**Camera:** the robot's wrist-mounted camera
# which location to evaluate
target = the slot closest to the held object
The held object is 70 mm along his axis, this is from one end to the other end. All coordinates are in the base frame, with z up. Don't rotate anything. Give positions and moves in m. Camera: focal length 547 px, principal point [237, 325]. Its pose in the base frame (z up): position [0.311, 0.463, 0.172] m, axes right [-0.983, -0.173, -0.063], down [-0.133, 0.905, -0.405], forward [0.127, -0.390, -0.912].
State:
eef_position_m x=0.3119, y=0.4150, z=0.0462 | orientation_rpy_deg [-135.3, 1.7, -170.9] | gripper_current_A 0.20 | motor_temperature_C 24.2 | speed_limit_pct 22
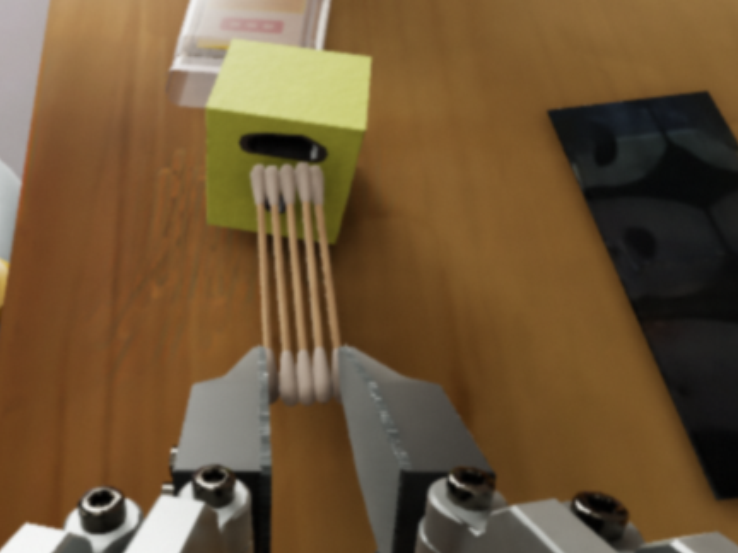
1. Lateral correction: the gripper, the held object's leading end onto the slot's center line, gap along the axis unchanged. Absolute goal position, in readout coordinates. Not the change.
x=0.3136, y=0.4147, z=0.0476
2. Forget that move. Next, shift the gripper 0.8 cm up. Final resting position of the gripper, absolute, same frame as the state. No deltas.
x=0.3119, y=0.4150, z=0.0542
